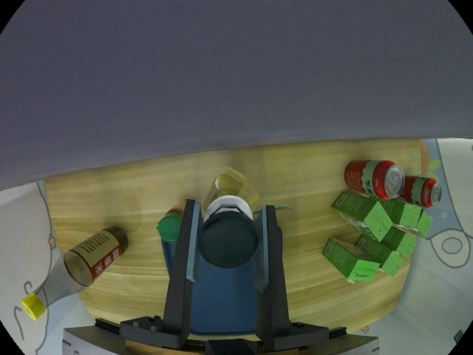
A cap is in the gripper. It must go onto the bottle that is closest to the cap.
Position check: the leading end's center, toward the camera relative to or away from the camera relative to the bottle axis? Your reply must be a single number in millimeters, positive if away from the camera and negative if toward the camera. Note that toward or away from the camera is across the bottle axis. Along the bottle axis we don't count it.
0
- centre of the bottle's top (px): [228, 224]
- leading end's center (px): [228, 237]
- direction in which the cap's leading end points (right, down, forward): [-0.06, -0.17, 0.98]
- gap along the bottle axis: 20 mm
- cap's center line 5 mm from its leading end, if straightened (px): [228, 241]
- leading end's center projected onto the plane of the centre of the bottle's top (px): [228, 224]
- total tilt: 4°
